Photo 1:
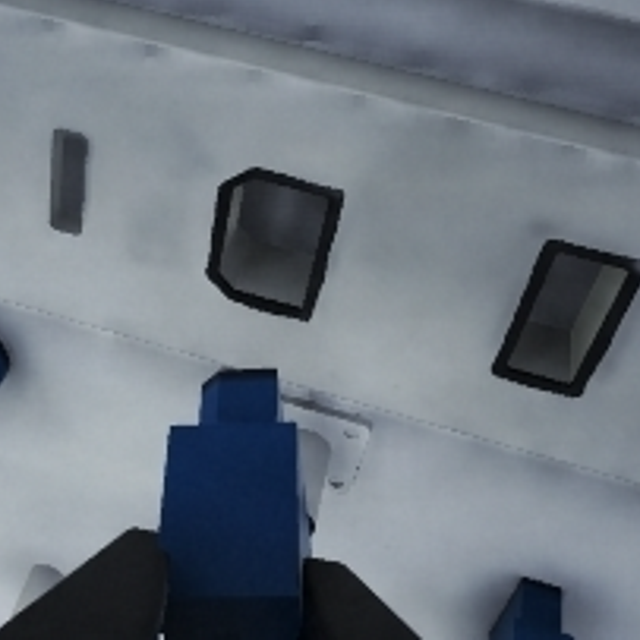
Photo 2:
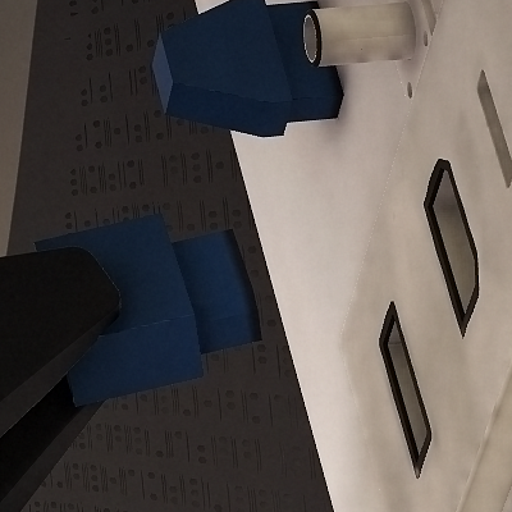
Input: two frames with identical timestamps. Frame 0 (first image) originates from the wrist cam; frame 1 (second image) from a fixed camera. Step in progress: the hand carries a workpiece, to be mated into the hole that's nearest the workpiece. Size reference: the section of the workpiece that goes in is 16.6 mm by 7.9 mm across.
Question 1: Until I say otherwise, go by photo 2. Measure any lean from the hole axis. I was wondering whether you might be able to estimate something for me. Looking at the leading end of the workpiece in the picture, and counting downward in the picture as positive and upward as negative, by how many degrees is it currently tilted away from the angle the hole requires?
-7°
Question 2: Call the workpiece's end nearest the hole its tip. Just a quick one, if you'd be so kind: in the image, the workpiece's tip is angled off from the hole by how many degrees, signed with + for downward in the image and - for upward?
-7°
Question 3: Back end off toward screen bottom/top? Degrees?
Toward screen bottom, 7°
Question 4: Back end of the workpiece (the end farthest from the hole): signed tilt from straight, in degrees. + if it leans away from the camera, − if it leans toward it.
9°
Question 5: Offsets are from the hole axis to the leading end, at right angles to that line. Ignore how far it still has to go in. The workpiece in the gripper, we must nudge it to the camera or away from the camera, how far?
To the camera, 3 mm.
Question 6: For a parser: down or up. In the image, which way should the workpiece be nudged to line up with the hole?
up
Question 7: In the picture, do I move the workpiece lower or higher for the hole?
Move it higher in the picture.
